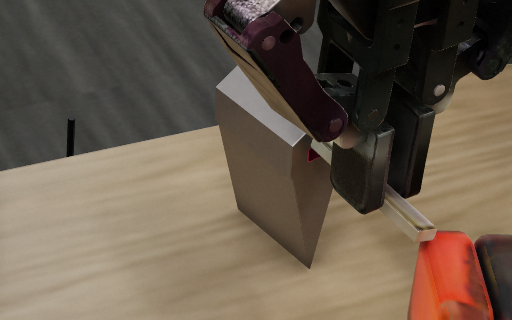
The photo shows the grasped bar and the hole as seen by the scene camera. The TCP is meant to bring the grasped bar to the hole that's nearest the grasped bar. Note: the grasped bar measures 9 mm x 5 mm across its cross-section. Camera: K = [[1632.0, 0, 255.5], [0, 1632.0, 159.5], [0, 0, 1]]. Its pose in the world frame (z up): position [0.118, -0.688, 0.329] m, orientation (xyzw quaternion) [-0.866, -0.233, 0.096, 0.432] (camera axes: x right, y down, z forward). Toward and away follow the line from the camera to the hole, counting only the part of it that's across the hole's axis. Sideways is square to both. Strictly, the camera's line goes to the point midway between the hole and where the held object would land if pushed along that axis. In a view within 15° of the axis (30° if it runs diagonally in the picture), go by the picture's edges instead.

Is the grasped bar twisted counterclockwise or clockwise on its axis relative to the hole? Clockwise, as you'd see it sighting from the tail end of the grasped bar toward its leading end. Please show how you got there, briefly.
Across its leading end, its midline runs from (318, 145) to (323, 134)
Matched to the hole, that would run from (320, 145) to (321, 134)
So it's rolled about 17° clockwise
=> Clockwise
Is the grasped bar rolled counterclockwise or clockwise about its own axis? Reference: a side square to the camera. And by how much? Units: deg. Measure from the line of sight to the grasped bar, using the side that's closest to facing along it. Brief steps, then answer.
Across its leading end, its midline runs from (318, 145) to (323, 134)
Square to the camera, that would run from (316, 145) to (325, 134)
So it's rolled about 34° counterclockwise
=> Counterclockwise, 34°
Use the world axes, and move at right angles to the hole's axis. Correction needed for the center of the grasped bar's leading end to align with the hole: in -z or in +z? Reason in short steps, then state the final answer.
Move down in the image ≈ 3.4 mm, along [-0.29, -0.69, -0.67]
Move away from the camera ≈ 3.6 mm, along [0.26, 0.62, -0.74]
z: 3.4 × -0.67 + 3.6 × -0.74 = -4.9 mm
=> -z
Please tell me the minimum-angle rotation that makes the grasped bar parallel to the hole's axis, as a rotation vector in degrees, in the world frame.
[-1, -1, 4]
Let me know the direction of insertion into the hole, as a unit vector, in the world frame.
[-0.92, 0.39, 0.00]
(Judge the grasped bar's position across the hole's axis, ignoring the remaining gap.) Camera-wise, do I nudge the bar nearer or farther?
farther
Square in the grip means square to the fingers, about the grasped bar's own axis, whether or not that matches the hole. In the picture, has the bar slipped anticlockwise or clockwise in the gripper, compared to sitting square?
clockwise
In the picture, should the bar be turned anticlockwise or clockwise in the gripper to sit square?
anticlockwise
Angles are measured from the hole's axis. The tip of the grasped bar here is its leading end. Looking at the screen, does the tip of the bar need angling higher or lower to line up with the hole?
Lower
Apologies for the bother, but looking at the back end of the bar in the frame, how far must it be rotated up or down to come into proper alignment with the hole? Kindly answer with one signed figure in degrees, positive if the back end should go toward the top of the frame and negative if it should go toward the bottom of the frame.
+4°
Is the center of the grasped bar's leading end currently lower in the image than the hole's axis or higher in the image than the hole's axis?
Higher
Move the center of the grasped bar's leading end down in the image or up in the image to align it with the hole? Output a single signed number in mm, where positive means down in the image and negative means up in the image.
3.4
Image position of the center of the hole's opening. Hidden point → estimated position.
(319, 150)
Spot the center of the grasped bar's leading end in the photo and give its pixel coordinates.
(321, 140)
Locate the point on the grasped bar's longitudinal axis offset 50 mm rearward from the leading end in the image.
(409, 220)
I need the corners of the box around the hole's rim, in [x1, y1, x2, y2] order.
[308, 139, 330, 161]
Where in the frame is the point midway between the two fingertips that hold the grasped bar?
(373, 193)
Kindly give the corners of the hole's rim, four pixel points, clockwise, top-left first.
(309, 149), (330, 139), (329, 152), (308, 161)
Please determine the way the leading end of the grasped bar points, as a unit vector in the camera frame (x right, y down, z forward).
[-0.56, -0.54, 0.63]
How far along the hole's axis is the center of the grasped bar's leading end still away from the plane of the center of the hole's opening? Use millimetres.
0.4 mm
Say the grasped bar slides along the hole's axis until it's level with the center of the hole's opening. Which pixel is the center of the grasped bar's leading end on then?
(320, 139)
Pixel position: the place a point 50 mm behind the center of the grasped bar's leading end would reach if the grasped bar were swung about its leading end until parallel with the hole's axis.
(417, 213)
